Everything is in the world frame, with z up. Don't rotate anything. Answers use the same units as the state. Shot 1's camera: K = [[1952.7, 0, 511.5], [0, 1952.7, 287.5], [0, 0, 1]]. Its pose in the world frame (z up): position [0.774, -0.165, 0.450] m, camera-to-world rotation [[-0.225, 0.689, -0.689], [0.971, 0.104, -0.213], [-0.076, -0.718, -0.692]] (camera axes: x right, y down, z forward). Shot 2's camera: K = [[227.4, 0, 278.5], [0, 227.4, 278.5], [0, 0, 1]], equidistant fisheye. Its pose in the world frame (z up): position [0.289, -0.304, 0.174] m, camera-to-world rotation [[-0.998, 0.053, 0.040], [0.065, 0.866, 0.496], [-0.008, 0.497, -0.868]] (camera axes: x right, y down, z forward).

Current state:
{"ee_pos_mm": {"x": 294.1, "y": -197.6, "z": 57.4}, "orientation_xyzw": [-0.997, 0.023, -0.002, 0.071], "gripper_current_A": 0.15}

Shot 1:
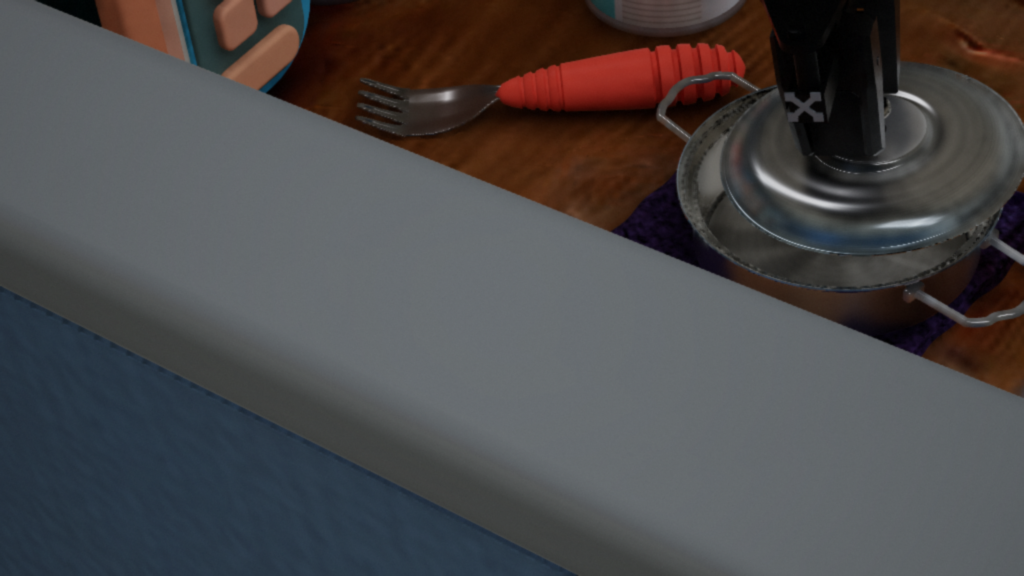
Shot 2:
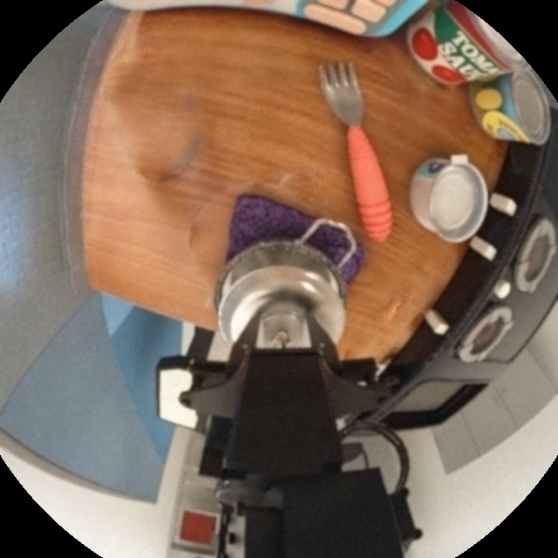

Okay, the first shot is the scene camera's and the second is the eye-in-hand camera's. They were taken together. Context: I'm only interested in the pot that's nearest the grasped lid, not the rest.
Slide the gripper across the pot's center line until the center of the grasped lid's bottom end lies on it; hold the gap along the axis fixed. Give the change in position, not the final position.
{"x": 0.6, "y": -9.5, "z": 0.0}
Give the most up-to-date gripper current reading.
0.15 A
